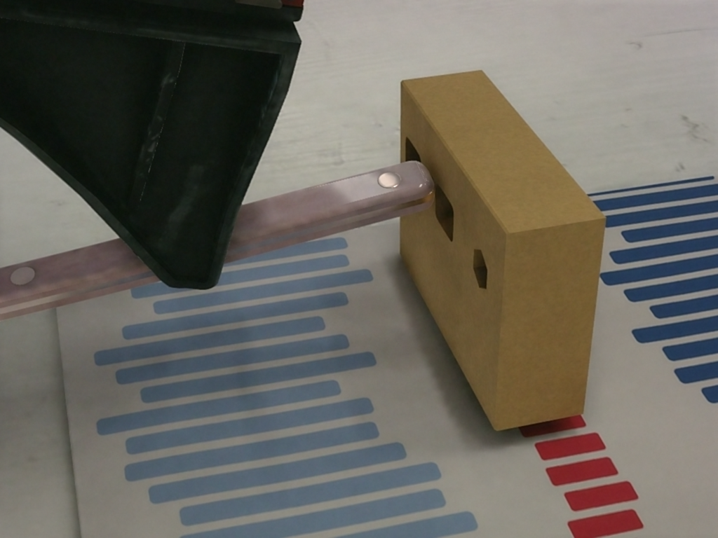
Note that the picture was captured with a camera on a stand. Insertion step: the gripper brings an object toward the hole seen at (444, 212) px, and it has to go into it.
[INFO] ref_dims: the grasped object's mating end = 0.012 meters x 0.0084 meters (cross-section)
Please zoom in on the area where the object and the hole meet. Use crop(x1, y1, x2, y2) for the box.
crop(240, 30, 510, 300)
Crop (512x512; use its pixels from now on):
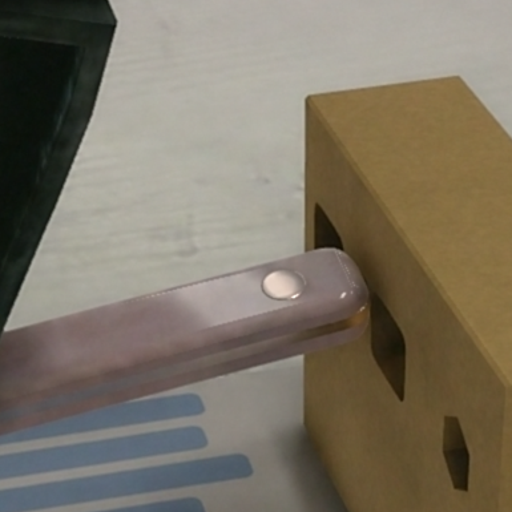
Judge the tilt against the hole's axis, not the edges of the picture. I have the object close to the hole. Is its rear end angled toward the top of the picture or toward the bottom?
Bottom
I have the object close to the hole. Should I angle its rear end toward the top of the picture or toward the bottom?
Top
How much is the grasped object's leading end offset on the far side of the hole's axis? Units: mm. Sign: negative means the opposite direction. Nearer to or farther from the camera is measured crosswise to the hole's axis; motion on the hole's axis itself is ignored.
4.8
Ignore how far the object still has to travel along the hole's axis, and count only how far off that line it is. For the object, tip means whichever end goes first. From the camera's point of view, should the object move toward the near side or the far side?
Toward the near side.
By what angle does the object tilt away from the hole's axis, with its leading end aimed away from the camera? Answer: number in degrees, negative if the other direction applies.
-6
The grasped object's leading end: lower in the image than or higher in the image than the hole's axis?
higher
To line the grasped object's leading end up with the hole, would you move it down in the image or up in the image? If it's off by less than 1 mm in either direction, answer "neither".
down
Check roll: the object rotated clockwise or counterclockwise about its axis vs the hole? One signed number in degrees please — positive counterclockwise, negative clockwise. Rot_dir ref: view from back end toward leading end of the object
-11
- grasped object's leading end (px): x=366, y=286
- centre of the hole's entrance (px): x=387, y=345
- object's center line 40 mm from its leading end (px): x=74, y=364
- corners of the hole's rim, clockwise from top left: x=371, y=284, x=406, y=338, x=404, y=407, x=370, y=353
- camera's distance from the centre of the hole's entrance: 30.2 cm
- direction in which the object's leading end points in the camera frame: [0.96, -0.26, 0.09]
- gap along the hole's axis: 0.3 mm
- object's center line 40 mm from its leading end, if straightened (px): x=70, y=330
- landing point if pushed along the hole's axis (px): x=368, y=286
